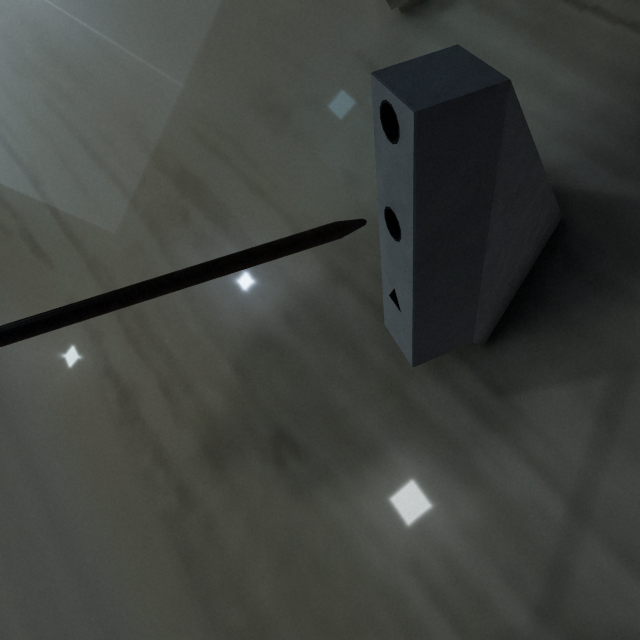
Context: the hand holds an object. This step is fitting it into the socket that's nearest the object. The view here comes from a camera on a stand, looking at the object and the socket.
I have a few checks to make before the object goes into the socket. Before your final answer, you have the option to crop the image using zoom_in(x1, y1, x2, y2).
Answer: zoom_in(270, 150, 430, 310)
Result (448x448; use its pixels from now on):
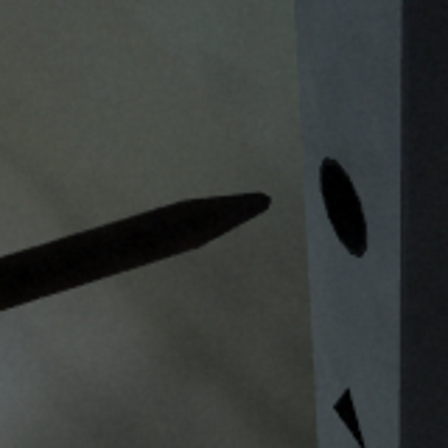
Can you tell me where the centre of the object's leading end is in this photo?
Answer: (272, 198)
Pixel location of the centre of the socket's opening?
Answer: (343, 207)
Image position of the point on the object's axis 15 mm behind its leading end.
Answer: (134, 241)
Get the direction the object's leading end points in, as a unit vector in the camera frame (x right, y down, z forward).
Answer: [0.92, -0.32, 0.22]
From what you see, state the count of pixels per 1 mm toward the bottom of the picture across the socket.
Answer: 10.0
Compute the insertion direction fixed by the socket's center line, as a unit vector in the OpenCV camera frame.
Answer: [0.92, -0.36, 0.16]
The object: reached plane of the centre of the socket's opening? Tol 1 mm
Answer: No
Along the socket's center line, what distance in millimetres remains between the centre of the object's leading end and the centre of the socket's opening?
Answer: 6.5 mm
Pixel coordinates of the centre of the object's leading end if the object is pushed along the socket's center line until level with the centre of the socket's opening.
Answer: (330, 176)
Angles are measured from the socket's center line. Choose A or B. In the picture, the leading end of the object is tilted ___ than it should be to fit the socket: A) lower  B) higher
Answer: A
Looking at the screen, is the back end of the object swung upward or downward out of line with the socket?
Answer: upward
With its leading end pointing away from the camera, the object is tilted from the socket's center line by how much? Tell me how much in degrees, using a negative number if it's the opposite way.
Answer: +3
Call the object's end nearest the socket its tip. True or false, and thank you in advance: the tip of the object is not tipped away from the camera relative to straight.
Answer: False
